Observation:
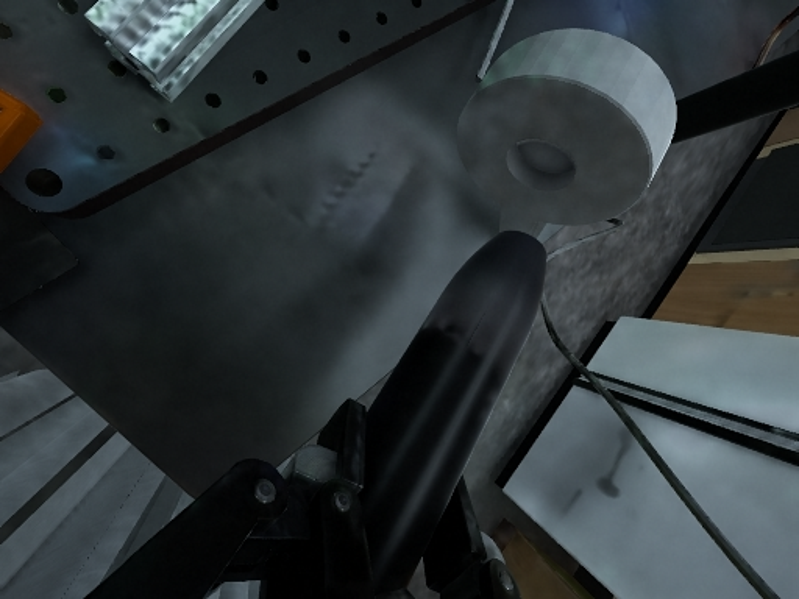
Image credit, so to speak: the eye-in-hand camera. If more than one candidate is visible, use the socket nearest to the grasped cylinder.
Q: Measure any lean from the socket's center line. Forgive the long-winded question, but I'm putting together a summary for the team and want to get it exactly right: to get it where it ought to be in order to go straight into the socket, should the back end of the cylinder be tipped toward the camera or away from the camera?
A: Away

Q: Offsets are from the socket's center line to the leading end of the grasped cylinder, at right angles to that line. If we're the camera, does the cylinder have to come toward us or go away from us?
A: toward us

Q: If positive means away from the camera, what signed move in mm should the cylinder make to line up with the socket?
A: -10.2 mm

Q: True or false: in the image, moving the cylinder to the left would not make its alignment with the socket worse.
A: True

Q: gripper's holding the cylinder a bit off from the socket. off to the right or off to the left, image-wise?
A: to the right
